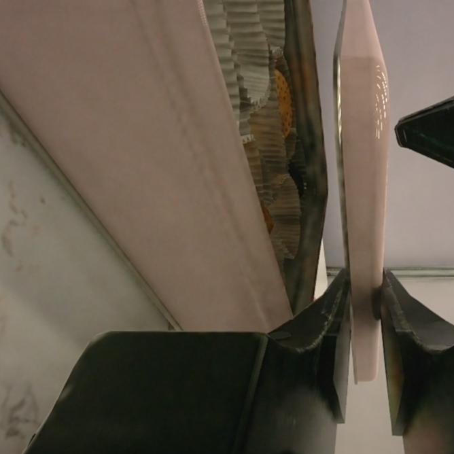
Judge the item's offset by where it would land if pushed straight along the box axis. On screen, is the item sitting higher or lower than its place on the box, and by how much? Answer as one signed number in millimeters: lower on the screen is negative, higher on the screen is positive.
-26.8 mm

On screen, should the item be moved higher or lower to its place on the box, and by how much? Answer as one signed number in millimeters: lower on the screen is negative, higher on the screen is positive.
+26.8 mm

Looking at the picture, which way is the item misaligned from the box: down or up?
Down
